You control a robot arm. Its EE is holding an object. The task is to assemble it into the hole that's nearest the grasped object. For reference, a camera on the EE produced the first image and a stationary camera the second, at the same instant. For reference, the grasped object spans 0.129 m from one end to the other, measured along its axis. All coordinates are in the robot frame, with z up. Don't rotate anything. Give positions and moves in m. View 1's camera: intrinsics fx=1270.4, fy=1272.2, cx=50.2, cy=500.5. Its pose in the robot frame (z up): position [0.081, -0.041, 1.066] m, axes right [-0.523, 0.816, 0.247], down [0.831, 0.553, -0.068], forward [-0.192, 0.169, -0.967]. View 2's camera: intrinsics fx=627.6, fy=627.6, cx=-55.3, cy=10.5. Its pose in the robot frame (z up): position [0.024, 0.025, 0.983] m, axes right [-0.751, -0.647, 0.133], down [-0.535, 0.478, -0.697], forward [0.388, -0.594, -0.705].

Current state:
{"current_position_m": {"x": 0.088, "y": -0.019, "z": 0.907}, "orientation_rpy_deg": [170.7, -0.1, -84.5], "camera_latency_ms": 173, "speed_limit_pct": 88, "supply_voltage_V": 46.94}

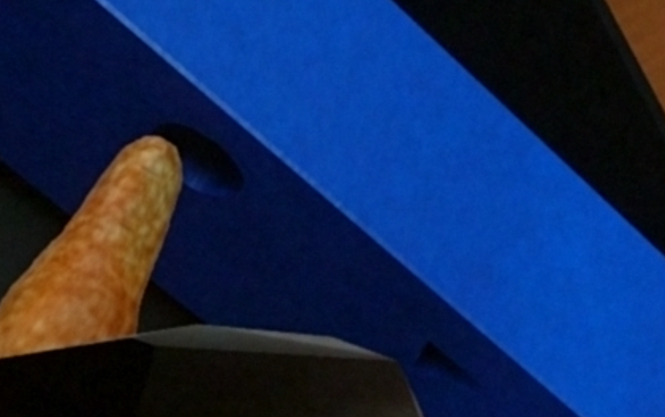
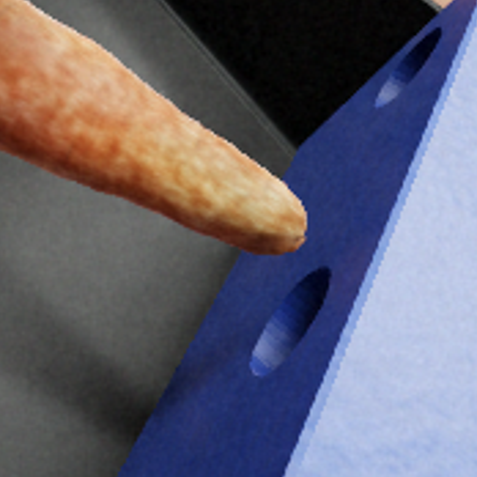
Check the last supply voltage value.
46.94 V
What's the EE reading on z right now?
0.907 m
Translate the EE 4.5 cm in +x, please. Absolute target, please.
{"x": 0.133, "y": -0.019, "z": 0.907}
